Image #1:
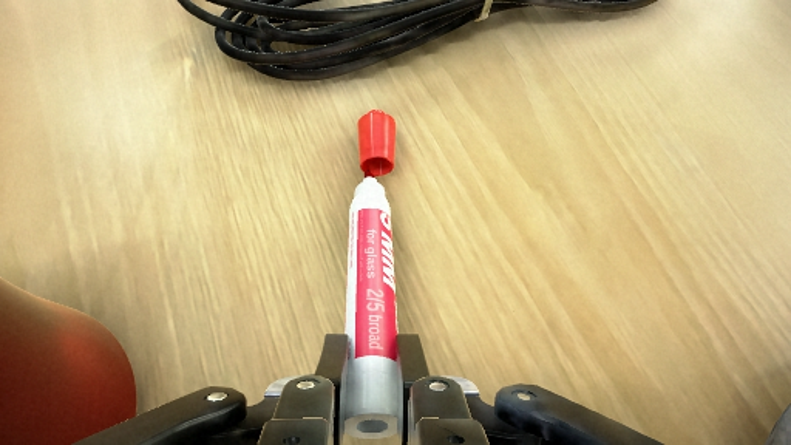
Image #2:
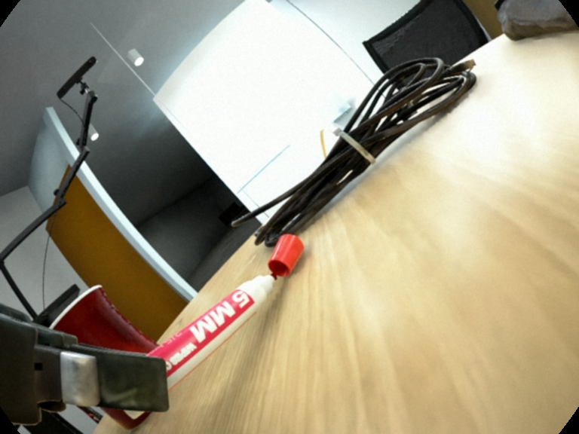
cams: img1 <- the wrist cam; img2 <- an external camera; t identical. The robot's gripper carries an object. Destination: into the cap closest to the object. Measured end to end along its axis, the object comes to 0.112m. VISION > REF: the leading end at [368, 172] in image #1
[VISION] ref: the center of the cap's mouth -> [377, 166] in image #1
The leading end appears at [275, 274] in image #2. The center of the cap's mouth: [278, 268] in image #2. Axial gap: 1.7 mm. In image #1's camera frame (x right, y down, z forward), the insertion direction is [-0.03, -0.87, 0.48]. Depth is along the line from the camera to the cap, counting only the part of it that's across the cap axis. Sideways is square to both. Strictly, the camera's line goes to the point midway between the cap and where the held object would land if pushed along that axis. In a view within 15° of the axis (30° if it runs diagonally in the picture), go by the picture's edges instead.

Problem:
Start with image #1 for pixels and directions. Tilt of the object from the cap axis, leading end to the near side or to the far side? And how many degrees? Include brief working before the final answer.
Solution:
If it were straight, the object would be seen about 55° from end-on
It's seen about 40° from end-on
Its rear end leans 55 - 40 = 15° to the near side, so its leading end points to the far side
Answer: 15° to the far side
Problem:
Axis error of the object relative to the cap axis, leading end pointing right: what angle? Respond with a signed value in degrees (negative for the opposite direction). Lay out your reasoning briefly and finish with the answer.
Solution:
Leading end at [368, 172]
50 mm back along its center line: [368, 258]
If it were straight, that would be at [368, 277]
The difference has a component of 0.7 px right
At about 2.63 px/mm, that's 0.7 / 2.63 = 0.3 mm
Its rear end leans asin(0.3 / 50) = 0° that way
Answer: 0
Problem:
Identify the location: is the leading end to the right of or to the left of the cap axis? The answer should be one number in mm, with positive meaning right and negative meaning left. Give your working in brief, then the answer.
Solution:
Leading end at [368, 172], cap at [377, 166]
Gap along the axis ≈ 1.7 mm
Pushed straight in, it lands at [368, 168]
Its miss has a component of 9.0 px left
Scale that way ≈ 2.28 px/mm
Offset = 9.0 / 2.28 = 3.9 mm
Answer: -3.9
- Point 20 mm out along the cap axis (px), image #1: [377, 205]
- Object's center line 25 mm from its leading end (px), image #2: [250, 296]
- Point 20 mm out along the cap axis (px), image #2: [265, 292]
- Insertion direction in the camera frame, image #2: [0.35, -0.53, 0.77]
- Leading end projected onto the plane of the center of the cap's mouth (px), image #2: [276, 272]
